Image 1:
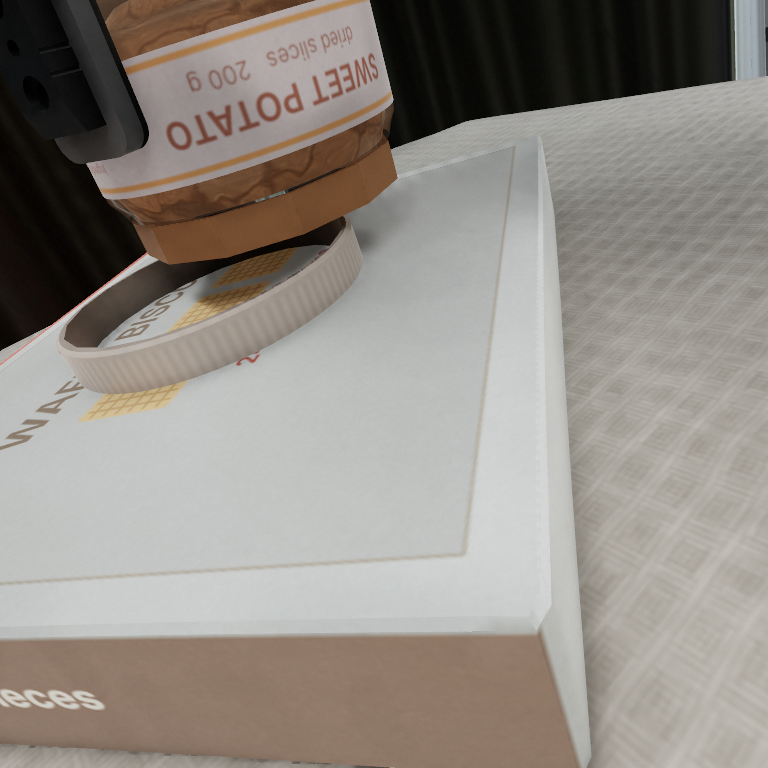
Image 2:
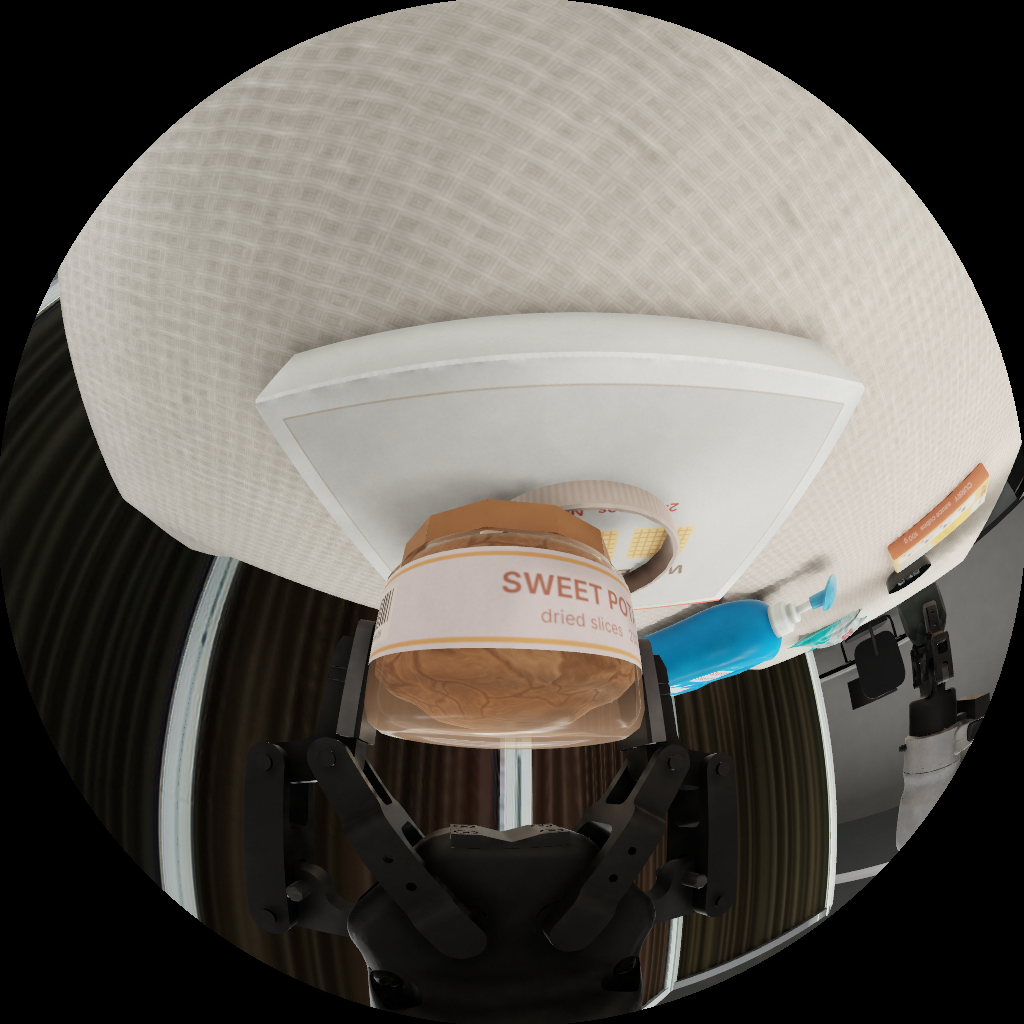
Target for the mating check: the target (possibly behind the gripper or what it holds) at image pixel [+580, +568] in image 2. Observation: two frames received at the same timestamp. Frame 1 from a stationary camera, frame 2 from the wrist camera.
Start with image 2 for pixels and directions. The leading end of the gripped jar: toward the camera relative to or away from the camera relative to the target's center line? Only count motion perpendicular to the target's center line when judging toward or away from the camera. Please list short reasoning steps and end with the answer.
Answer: Image 2: leading end at (507, 568), target at (580, 568)
Image 1: leading end at (273, 208), target at (205, 270)
Let g be the gap along the axis, d the offset away from image 2's camera, and s the offset to the right in image 2
s ≈ -28.0 mm
In image 2 it looks -2.9 mm out along the axis: 0.88 g + 0.47 d + 0.05 s = -2.9
In image 1 it looks 25.8 mm across the axis (right is positive): -0.83 d - 0.55 s = 25.8
Solving: g = 5.0 mm, d = -12.5 mm
Answer: toward
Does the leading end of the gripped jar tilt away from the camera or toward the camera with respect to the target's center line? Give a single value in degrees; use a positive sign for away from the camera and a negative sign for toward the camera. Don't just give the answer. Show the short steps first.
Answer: Leading end at (507, 568)
50 mm back along its center line: (504, 704)
If it were straight, that would be at (505, 705)
The difference has a component of 1.1 px toward the camera
At about 0.53 px/mm, that's 1.1 / 0.53 = 2.1 mm
Its back end leans asin(2.1 / 50) = 2° that way, so its leading end points away from the camera
Answer: 2
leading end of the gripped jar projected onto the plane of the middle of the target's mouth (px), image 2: (507, 556)
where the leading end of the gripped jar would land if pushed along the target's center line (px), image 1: (280, 224)
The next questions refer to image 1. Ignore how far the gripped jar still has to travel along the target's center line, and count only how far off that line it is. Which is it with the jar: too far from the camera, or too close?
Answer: Too far from the camera, 18.4 mm.
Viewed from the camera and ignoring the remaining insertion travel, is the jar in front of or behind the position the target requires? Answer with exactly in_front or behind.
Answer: behind
